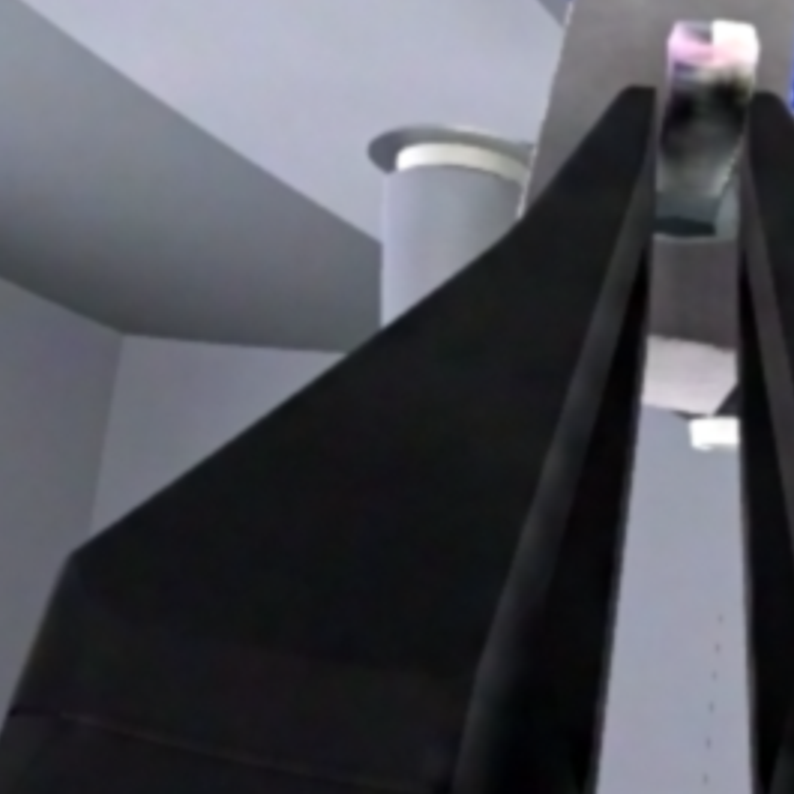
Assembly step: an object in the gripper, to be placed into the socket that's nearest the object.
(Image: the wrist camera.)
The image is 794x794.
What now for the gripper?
Swing the object's back end 2° to the right and 5° toward the viewer, pivoting on its leading end. Move the object 0.24 cm toward the viewer. Then slide it straight in.

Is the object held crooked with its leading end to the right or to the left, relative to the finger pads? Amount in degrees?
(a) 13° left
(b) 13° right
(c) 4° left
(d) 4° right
c

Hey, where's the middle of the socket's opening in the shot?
[684, 204]

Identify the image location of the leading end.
[689, 176]

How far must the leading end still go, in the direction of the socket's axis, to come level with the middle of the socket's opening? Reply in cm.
0.19 cm

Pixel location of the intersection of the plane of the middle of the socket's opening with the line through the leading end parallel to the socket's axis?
[687, 182]

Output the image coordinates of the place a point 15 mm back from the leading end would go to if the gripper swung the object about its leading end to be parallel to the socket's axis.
[704, 121]
